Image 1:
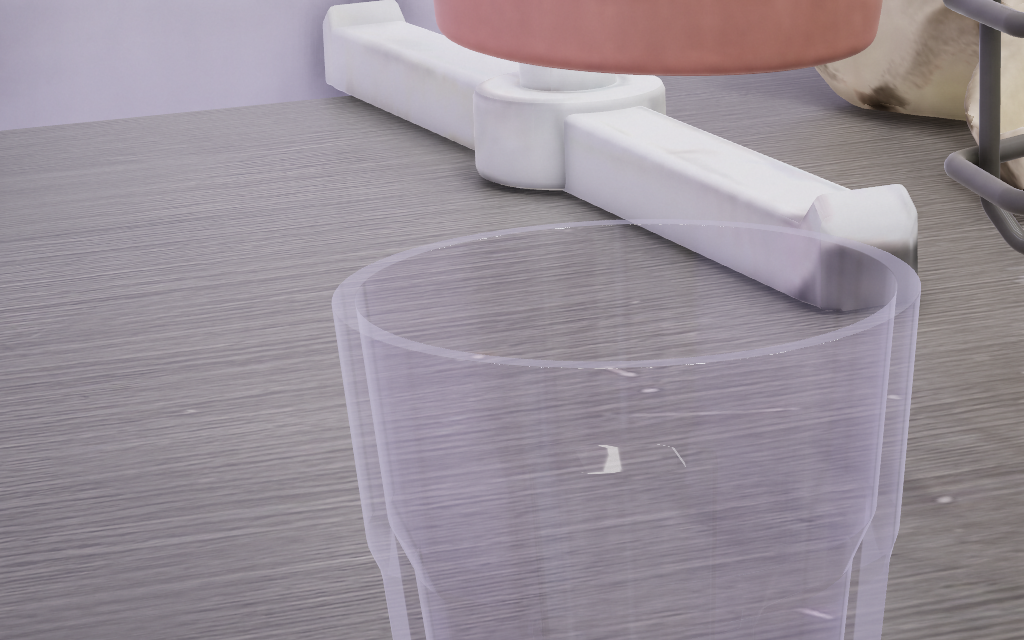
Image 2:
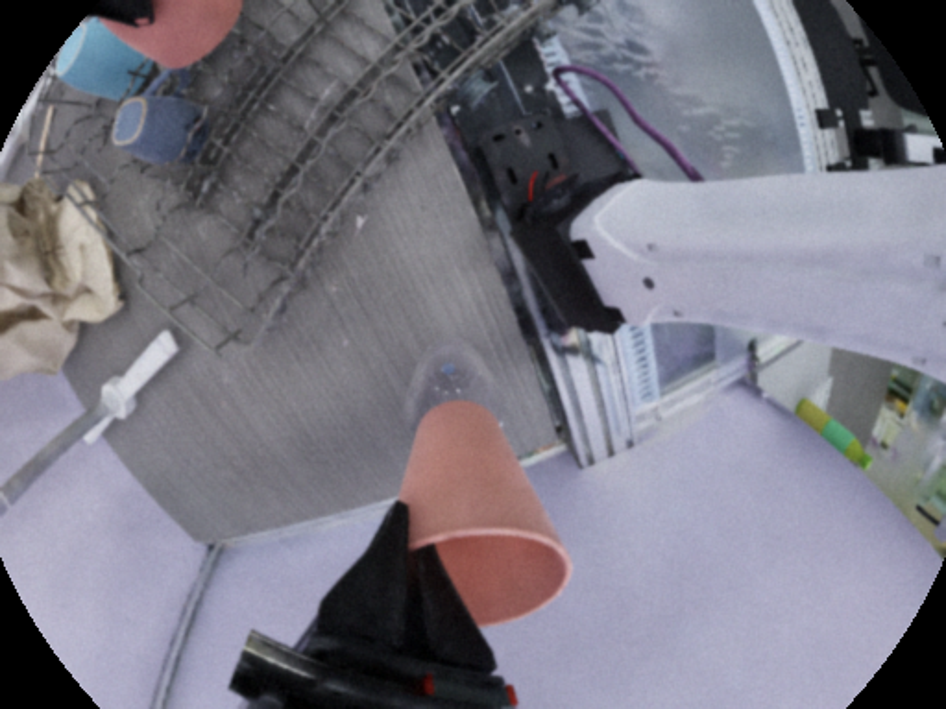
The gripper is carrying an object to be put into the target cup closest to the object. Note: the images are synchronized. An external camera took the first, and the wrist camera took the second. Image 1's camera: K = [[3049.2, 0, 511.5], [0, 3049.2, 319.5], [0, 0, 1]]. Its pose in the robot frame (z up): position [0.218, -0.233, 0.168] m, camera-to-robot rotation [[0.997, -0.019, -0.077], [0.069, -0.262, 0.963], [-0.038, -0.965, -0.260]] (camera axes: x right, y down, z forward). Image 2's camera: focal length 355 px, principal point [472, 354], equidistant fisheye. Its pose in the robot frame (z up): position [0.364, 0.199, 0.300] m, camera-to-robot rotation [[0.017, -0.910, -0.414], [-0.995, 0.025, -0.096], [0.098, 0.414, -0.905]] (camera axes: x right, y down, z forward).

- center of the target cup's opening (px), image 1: [625, 286]
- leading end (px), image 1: [655, 42]
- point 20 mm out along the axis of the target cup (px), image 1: [621, 149]
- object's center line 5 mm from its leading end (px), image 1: [656, 6]
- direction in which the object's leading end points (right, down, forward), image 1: [-0.02, 0.96, 0.26]
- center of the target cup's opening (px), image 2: [454, 414]
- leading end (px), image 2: [458, 435]
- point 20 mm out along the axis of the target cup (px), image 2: [456, 428]
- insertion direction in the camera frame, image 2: [-0.10, -0.41, 0.91]
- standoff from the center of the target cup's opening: 35.2 mm
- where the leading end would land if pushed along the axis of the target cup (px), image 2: [455, 408]
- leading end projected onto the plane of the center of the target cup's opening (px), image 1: [662, 287]
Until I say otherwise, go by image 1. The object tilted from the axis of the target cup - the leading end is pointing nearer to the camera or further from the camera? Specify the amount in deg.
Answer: 0 degrees
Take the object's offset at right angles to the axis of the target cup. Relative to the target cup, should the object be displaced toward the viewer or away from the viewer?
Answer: Away from the viewer
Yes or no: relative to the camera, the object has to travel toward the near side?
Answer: No
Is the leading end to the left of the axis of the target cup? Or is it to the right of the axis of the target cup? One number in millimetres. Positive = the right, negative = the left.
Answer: 5.2
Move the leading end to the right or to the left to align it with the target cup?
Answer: left
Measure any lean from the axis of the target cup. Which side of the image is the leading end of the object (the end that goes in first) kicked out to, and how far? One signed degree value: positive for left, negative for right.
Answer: 3°
